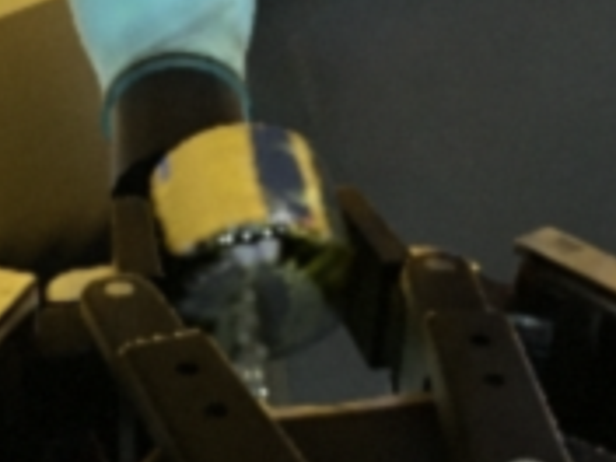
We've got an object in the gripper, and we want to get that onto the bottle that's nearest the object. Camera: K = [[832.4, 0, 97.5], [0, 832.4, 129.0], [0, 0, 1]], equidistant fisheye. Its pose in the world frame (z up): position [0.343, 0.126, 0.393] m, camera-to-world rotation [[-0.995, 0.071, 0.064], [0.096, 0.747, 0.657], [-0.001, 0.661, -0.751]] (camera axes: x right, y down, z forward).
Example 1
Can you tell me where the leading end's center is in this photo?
(238, 197)
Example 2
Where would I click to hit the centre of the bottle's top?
(185, 201)
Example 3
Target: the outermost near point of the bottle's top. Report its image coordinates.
(176, 147)
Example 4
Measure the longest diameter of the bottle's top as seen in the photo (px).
149 px
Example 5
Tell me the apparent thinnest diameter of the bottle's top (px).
102 px
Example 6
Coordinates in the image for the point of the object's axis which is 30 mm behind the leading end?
(259, 306)
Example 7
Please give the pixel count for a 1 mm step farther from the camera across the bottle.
3.1
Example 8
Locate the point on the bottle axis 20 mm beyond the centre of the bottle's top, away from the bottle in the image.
(191, 270)
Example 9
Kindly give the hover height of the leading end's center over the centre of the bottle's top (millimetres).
10 mm
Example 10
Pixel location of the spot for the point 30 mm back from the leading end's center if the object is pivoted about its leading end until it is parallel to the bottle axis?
(256, 314)
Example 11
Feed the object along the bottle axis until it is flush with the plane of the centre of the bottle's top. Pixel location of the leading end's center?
(232, 164)
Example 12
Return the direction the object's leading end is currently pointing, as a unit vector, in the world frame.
[0.01, 0.08, -1.00]
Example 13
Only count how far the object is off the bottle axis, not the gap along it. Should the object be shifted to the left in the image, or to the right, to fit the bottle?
It should be shifted to the left.
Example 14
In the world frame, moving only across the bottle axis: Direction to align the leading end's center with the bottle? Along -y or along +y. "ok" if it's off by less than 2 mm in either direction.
+y
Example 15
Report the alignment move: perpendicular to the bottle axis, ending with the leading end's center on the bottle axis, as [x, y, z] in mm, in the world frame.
[10.7, 10.7, 0.0]
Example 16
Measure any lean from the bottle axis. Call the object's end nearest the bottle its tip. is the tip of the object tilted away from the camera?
yes
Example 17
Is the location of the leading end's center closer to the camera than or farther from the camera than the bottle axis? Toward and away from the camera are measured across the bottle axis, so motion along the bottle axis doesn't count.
closer
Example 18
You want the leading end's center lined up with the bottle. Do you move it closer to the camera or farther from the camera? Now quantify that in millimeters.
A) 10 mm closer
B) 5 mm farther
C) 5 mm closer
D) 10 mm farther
D
